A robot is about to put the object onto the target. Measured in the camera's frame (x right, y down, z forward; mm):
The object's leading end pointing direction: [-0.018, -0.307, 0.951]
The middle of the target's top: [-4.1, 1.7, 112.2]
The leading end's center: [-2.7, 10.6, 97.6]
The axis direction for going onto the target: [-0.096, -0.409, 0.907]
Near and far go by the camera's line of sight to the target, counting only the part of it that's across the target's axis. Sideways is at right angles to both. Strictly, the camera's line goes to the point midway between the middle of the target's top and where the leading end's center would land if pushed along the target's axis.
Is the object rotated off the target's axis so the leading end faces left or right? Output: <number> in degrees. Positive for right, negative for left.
+4
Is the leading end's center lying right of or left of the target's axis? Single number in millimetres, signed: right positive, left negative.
-1
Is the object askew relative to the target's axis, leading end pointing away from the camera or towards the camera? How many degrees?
away, 7°
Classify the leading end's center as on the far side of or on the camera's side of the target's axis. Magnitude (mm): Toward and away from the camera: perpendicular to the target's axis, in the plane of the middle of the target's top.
far side, 2 mm
